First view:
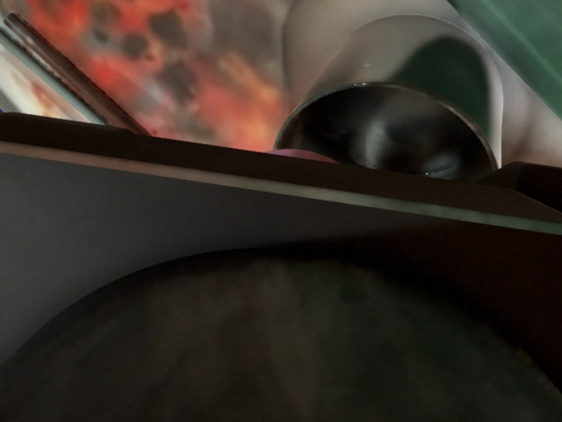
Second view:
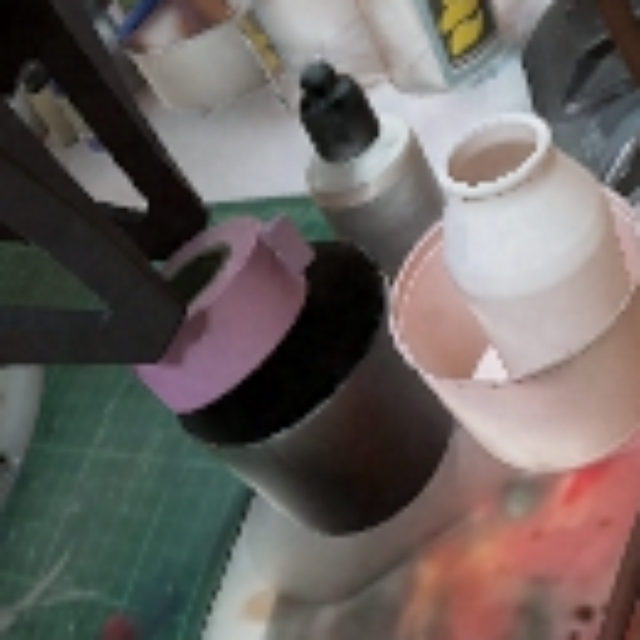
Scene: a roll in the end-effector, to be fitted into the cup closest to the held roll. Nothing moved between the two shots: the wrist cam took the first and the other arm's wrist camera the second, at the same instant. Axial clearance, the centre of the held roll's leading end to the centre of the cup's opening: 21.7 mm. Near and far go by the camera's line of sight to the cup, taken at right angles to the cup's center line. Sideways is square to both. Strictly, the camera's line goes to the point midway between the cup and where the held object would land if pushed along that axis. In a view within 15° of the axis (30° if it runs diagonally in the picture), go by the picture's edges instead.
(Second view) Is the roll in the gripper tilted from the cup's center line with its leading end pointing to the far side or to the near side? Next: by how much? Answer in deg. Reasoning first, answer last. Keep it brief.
If it were straight, the roll would be seen about 53° from end-on
It's seen about 67° from end-on
Its back end leans 67 - 53 = 14° to the far side, so its leading end points to the near side
=> 14° to the near side
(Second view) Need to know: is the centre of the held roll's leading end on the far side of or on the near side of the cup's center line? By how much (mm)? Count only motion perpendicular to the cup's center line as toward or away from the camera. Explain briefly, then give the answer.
The second view: leading end at [234, 337], cup at [273, 337]
The first view: leading end at [296, 218], cup at [379, 188]
Let g be the gap along the axis, d the offset away from the second view's camera, and s the offset downward in the second view
s ≈ 7.1 mm
In the second view it looks 6.4 mm out along the axis: 0.78 g + 0.62 d - 0.01 s = 6.4
In the first view it looks -18.1 mm across the axis (right is positive): 0.87 d - 0.48 s = -18.1
Solving: g = 21.7 mm, d = -16.9 mm
=> 16.9 mm to the near side
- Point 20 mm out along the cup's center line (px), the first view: [365, 231]
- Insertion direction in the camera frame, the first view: [0.30, -0.59, 0.75]
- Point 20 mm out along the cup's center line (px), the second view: [234, 289]
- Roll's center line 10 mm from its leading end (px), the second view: [208, 307]
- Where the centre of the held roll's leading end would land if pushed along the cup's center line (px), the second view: [279, 389]
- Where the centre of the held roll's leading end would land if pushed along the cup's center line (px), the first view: [317, 173]
